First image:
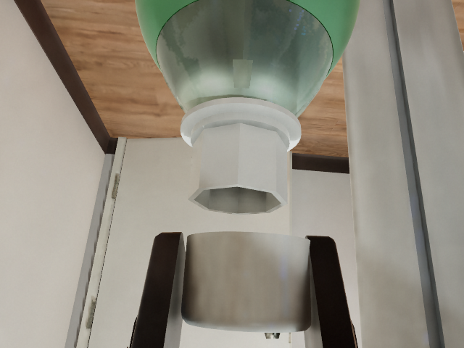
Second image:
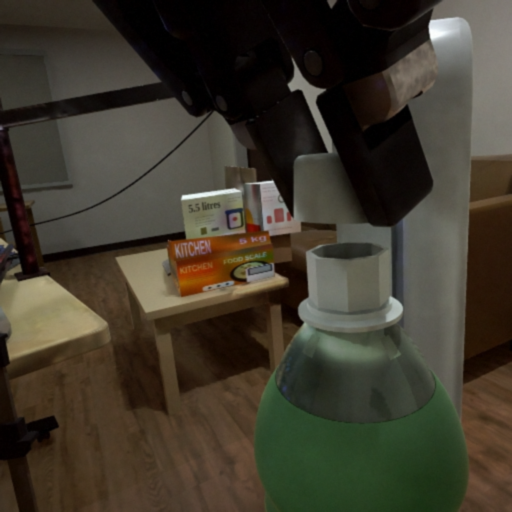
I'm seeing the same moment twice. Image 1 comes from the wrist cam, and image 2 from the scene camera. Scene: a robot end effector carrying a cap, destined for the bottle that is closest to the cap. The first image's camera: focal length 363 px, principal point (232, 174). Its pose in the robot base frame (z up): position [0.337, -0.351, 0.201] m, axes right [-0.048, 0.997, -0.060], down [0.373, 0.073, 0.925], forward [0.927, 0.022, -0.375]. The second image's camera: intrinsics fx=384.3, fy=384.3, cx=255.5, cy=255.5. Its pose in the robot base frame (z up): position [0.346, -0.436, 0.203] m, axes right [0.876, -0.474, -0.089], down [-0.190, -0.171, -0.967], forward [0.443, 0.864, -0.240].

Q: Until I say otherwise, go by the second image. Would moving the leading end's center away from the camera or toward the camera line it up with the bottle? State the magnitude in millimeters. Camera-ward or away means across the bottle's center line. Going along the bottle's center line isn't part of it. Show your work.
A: The second image: leading end at (342, 218), bottle at (346, 249)
The first image: leading end at (248, 240), bottle at (237, 202)
Let g be the gap along the axis, d the offset away from the second image's camera, and s the offset to the right in the second image
s ≈ -0.9 mm
In the second image it looks 9.7 mm out along the axis: 0.97 g + 0.24 d = 9.7
In the first image it looks 3.3 mm across the axis (right is positive): 0.73 d - 0.68 s = 3.3
Solving: g = 9.1 mm, d = 3.7 mm
Answer: Toward, 3.7 mm
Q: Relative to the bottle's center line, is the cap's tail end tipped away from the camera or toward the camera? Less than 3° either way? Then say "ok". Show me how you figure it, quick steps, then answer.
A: If it were straight, the cap would be seen about 81° from end-on
It's seen about 85° from end-on
Its tail end leans 85 - 81 = 4° away from the camera, so its leading end points toward the camera
Answer: Away
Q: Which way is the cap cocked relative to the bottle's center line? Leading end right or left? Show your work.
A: Leading end at (342, 218)
10 mm back along its center line: (343, 185)
If it were straight, that would be at (341, 186)
The difference has a component of 1.8 px right
At about 3.38 px/mm, that's 1.8 / 3.38 = 0.5 mm
Its tail end leans asin(0.5 / 10) = 3° that way, so its leading end points left
Answer: Left
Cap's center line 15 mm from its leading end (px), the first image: (246, 306)
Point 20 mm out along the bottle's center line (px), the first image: (232, 285)
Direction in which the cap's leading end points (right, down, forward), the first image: [0.05, -0.95, 0.29]
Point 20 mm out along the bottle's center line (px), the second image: (344, 183)
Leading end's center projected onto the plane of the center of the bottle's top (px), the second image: (343, 247)
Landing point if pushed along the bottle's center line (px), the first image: (250, 205)
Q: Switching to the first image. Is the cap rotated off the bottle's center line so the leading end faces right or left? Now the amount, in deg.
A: Left, 1°
